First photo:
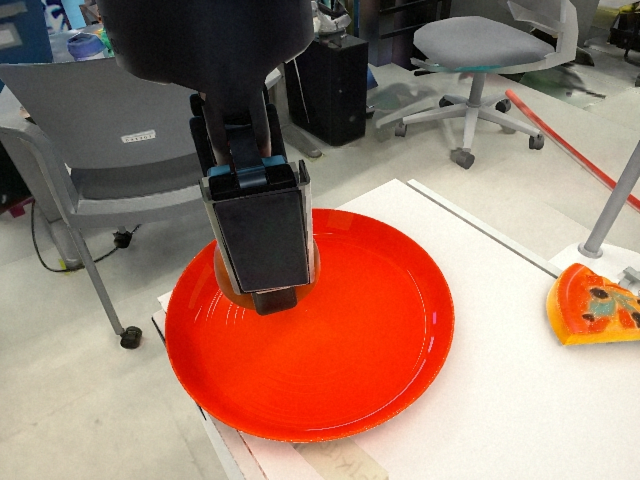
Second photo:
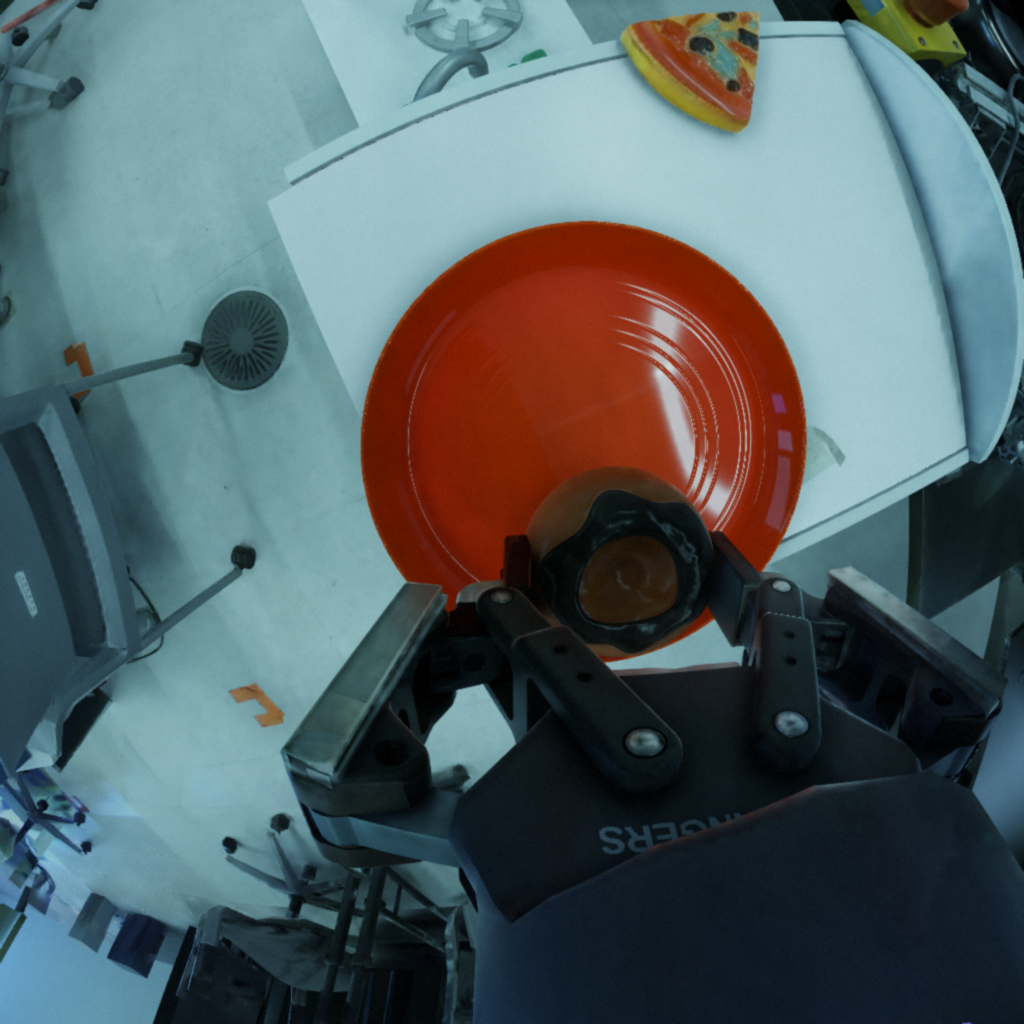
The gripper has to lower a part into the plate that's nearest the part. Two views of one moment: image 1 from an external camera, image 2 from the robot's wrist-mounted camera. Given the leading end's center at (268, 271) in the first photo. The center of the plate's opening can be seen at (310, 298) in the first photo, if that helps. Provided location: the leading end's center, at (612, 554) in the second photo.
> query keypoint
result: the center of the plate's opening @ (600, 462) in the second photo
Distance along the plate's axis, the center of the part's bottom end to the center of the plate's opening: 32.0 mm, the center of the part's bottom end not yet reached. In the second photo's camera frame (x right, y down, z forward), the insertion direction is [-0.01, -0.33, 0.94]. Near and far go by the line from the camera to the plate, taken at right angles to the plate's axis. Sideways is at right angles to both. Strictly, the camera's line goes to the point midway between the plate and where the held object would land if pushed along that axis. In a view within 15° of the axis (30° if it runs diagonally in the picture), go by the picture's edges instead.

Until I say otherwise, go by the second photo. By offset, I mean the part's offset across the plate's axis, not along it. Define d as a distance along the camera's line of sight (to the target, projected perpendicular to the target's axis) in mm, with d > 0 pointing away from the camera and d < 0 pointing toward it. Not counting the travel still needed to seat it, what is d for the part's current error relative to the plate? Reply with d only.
20.2

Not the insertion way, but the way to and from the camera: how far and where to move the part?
20.2 mm closer to the camera

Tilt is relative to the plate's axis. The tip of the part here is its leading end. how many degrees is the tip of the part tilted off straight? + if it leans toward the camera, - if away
-3°

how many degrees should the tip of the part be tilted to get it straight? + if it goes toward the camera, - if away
+3°

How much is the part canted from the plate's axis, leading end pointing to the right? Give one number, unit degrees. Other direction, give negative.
-2

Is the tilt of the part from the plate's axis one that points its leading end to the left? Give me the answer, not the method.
yes
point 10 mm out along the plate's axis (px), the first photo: (309, 288)
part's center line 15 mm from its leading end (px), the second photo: (622, 571)
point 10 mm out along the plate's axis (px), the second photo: (605, 468)
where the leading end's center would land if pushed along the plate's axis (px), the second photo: (596, 521)
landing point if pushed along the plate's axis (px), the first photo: (274, 305)
